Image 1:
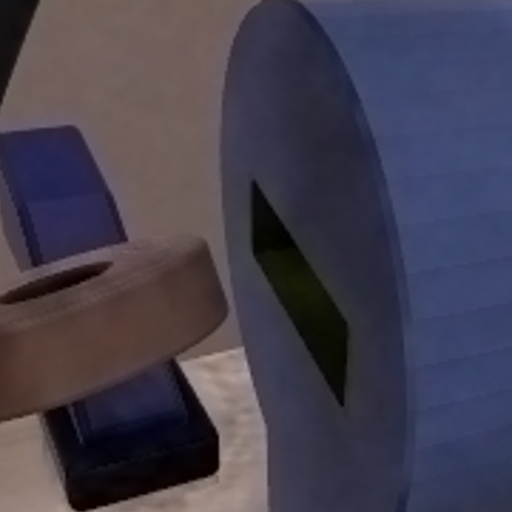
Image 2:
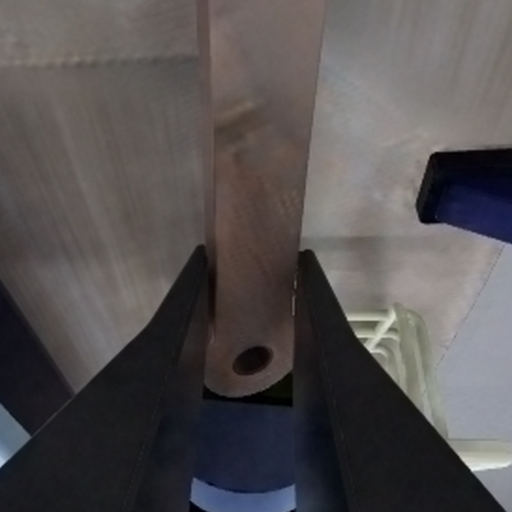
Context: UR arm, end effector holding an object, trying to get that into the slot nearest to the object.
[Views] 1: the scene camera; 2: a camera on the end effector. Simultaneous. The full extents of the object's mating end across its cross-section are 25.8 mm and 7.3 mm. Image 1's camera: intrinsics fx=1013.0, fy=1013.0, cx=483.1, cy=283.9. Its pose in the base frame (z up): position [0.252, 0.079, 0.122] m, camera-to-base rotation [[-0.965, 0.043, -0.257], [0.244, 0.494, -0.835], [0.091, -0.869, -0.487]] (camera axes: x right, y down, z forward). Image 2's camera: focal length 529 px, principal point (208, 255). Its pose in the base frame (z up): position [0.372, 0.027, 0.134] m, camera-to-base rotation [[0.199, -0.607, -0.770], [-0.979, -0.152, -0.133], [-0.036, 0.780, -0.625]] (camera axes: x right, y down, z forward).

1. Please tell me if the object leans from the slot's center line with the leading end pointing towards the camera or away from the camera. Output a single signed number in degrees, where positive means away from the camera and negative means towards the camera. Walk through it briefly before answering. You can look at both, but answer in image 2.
Leading end at (246, 383)
50 mm back along its center line: (253, 221)
If it were straight, that would be at (252, 261)
The difference has a component of 43.4 px away from the camera
At about 4.13 px/mm, that's 43.4 / 4.13 = 10.5 mm
Its rear end leans asin(10.5 / 50) = 12° that way, so its leading end points towards the camera
=> -12

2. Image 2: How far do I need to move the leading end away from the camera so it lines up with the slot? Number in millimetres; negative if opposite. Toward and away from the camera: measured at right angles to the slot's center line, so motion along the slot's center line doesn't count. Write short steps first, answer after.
Image 2: leading end at (246, 383), slot at (246, 386)
Image 1: leading end at (216, 271), slot at (294, 284)
Let g be the gap along the axis, d the offset away from image 2's camera, and s the offset to the right in image 2
s ≈ -0.1 mm
In image 2 it looks 0.5 mm out along the axis: 0.42 g + 0.91 d = 0.5
In image 1 it looks 6.6 mm out along the axis: 0.96 g + 0.15 d + 0.23 s = 6.6
Solving: g = 7.3 mm, d = -2.8 mm
=> 2.8

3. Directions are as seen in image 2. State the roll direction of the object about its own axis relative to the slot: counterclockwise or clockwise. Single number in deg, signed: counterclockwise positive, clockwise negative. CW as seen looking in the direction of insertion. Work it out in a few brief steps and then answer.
Across its leading end, its midline runs from (224, 389) to (268, 377)
Matched to the slot, that would run from (223, 382) to (269, 385)
So it's rolled about 24° counterclockwise
=> 24
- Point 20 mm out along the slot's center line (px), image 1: (71, 320)
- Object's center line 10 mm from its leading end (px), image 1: (105, 309)
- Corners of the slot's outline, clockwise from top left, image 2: (196, 366), (299, 374), (299, 407), (192, 398)
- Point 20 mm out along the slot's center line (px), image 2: (248, 349)
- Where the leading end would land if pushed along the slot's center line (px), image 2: (245, 396)
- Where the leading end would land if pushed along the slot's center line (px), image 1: (295, 259)
